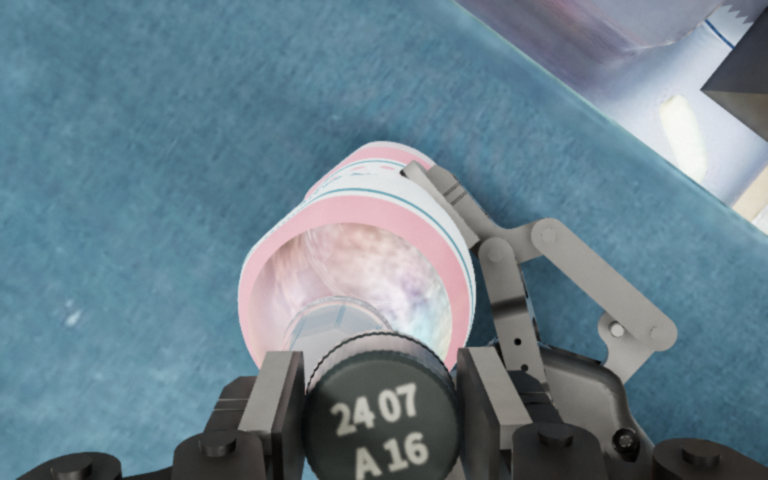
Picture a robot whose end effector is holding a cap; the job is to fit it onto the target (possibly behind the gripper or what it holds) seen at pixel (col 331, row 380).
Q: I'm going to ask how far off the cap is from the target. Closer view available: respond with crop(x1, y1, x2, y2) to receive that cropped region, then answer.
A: crop(170, 90, 560, 480)
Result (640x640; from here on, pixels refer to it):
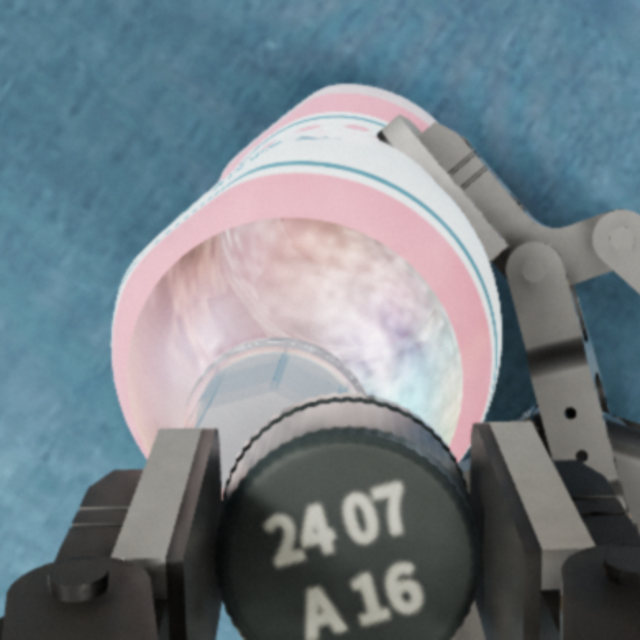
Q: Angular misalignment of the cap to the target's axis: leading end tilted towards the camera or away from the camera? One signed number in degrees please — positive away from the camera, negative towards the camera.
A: 8.2
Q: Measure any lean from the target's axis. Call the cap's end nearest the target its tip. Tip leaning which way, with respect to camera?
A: Away from the camera.
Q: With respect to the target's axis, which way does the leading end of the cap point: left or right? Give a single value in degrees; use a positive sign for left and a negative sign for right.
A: 2.6
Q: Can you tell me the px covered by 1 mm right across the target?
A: 7.8
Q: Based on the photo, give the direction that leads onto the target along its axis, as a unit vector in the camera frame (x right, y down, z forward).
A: [0.05, -0.21, 0.98]
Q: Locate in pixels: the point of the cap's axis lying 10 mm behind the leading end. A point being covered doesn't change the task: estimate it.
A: x=347, y=538
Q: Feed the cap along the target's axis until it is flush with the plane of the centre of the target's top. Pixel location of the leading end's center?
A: x=347, y=499
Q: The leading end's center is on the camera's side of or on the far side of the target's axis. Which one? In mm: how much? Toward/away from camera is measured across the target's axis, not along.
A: 0.7 mm to the far side
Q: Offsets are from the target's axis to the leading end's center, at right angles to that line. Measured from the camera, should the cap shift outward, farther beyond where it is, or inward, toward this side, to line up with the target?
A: Inward
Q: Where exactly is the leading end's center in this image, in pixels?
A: x=345, y=514
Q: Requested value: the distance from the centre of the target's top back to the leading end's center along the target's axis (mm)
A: 4.6
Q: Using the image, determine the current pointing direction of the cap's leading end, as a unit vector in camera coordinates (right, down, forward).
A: [-0.02, -0.08, 1.00]
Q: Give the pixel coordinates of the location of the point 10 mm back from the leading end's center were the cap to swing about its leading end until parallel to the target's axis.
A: x=341, y=549
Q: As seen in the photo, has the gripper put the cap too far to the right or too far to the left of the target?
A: It has put it too far to the right.
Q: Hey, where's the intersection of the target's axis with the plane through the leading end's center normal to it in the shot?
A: x=260, y=490
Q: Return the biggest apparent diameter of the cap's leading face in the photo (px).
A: 248
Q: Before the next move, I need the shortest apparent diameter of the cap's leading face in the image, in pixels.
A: 241
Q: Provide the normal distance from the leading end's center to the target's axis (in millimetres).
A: 11.1
